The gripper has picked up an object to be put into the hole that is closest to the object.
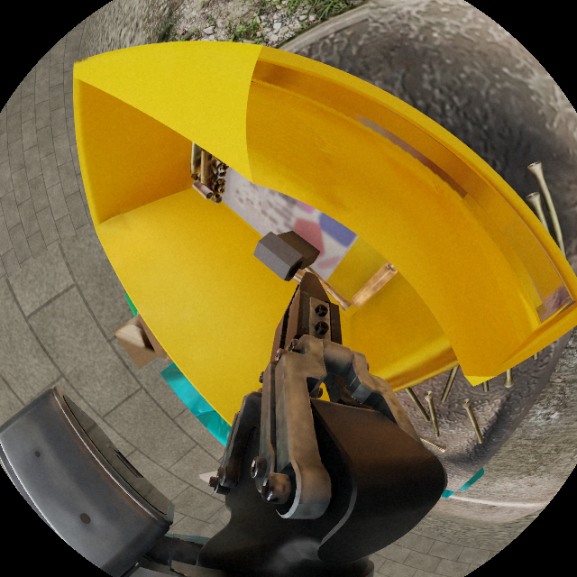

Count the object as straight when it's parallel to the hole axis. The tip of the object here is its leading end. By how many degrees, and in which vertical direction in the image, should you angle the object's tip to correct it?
7.7° up

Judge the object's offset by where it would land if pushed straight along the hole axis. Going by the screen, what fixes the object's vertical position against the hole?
Bring it higher

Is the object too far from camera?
Yes

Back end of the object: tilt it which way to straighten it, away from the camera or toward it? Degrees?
Toward the camera, 12.1°

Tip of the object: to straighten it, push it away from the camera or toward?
Away

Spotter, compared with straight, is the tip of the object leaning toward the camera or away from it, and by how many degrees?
Toward the camera, 12.1°
